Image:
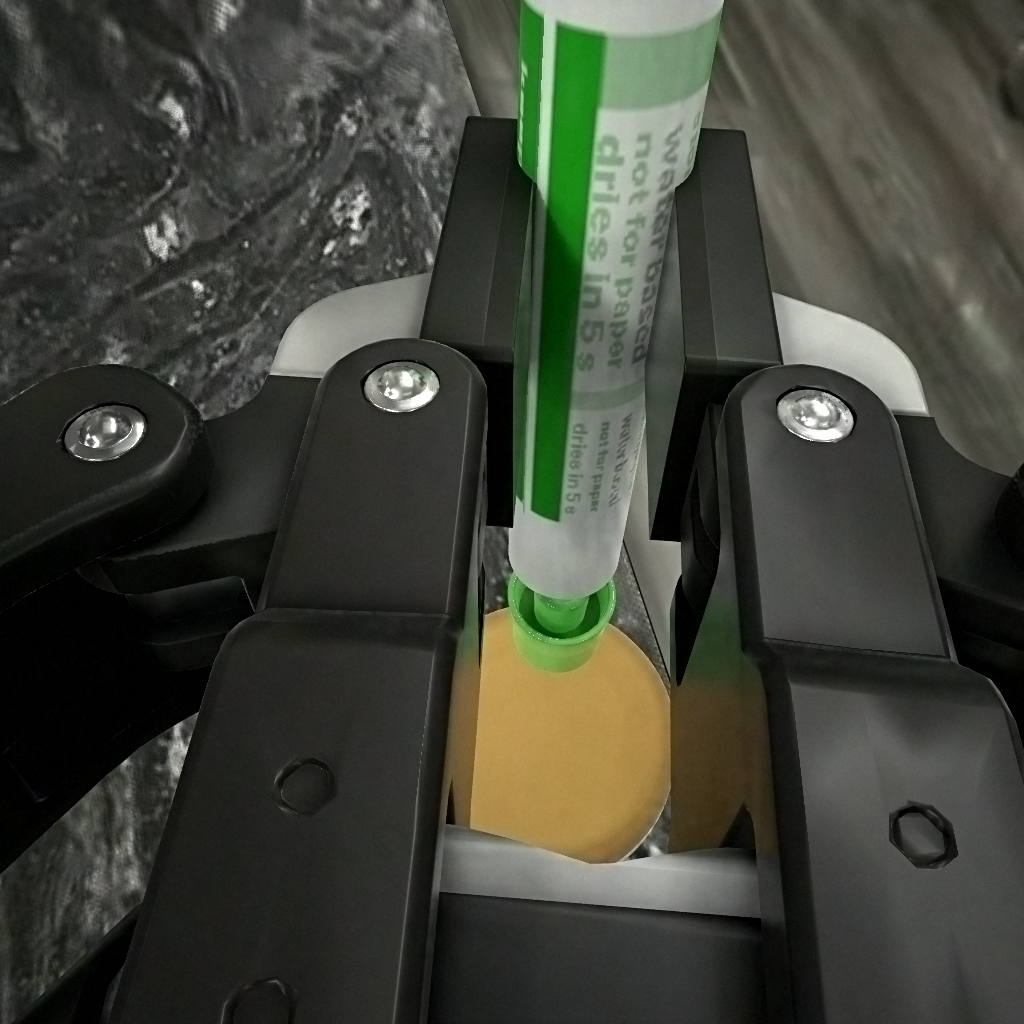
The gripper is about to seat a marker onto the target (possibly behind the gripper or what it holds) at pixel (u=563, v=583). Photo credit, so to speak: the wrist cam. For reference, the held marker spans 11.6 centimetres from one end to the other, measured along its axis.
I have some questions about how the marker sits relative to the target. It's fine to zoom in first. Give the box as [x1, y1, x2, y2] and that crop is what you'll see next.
[490, 400, 720, 630]
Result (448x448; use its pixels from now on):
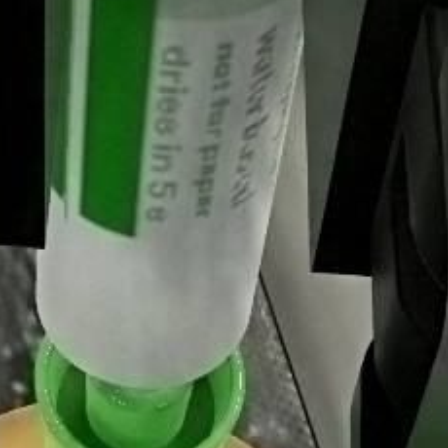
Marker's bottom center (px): (142, 302)
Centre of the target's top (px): (142, 357)
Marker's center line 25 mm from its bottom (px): (165, 88)
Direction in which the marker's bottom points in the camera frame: [-0.02, 0.62, 0.78]
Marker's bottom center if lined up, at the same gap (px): (149, 301)
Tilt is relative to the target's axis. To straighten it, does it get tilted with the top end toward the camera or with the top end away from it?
Top toward
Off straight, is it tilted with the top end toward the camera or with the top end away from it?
Top away
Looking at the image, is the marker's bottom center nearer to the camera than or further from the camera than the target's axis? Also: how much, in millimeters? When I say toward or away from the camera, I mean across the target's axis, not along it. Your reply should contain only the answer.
Nearer, 0.1 mm
